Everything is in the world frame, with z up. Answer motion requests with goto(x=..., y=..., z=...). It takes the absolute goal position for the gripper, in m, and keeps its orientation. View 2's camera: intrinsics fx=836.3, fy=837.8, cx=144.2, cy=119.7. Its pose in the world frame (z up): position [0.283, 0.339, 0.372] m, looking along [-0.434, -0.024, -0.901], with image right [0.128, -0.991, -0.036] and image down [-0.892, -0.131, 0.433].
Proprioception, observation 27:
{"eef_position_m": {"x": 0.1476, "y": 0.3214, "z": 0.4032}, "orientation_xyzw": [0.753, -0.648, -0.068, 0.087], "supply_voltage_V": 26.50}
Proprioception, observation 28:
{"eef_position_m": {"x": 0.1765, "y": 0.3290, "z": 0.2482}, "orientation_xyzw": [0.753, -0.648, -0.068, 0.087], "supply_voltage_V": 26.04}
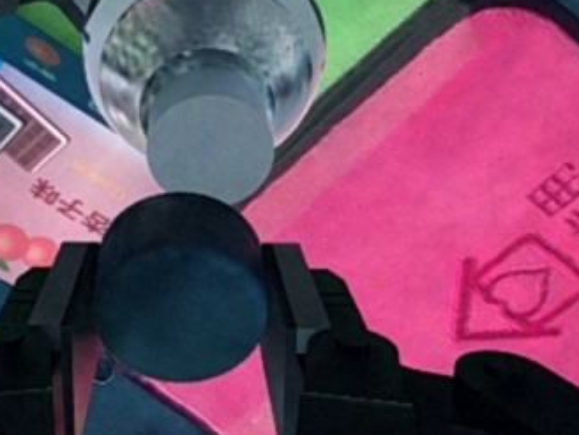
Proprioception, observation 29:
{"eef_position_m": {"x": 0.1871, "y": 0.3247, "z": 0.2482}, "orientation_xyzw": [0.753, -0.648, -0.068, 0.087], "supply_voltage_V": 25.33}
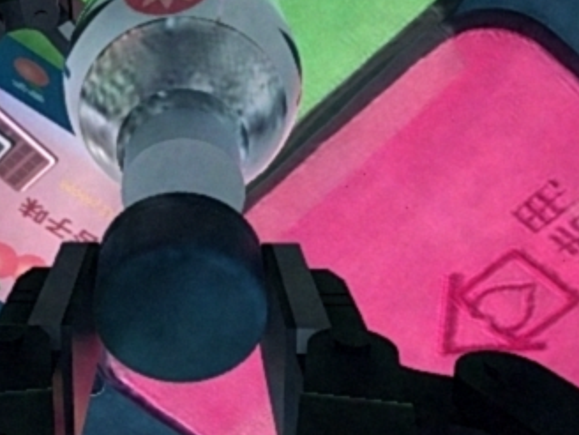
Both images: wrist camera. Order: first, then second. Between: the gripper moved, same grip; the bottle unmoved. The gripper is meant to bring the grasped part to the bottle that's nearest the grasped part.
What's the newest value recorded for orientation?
[0.753, -0.648, -0.068, 0.087]

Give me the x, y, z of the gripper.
{"x": 0.1871, "y": 0.3247, "z": 0.2482}

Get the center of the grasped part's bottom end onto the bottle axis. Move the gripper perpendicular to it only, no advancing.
goto(x=0.1888, y=0.3243, z=0.2482)
